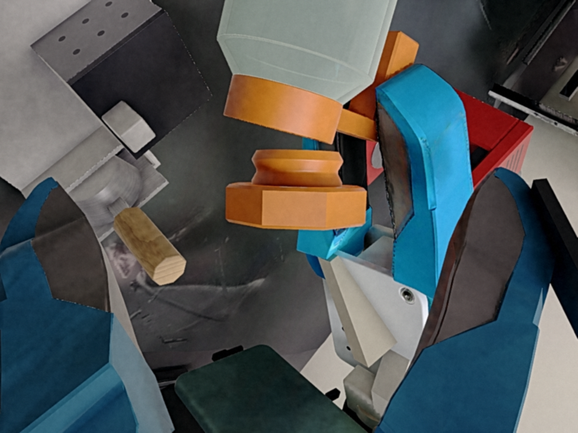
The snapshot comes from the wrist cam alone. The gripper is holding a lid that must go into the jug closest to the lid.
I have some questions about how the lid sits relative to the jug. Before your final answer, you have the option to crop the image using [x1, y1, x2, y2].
[210, 10, 470, 270]
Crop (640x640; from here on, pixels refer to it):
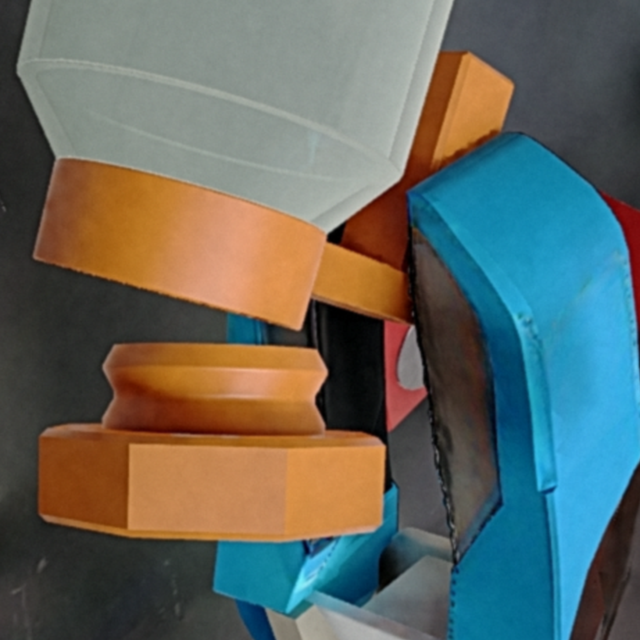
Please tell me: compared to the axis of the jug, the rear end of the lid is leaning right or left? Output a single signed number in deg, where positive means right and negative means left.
13
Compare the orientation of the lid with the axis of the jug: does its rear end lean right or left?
Right
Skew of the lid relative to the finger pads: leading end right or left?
Right
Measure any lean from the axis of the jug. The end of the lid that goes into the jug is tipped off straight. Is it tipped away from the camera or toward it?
away
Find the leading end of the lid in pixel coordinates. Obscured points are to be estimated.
[215, 348]
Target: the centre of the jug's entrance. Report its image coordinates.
[167, 294]
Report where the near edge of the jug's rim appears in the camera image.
[164, 293]
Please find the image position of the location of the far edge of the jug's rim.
[170, 295]
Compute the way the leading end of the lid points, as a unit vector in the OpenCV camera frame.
[0.03, -0.99, -0.11]
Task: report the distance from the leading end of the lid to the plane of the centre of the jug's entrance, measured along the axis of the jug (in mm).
5.2
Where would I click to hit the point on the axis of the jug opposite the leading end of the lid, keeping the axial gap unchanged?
[158, 329]
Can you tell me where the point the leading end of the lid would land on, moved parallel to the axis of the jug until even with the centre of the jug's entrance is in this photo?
[225, 310]
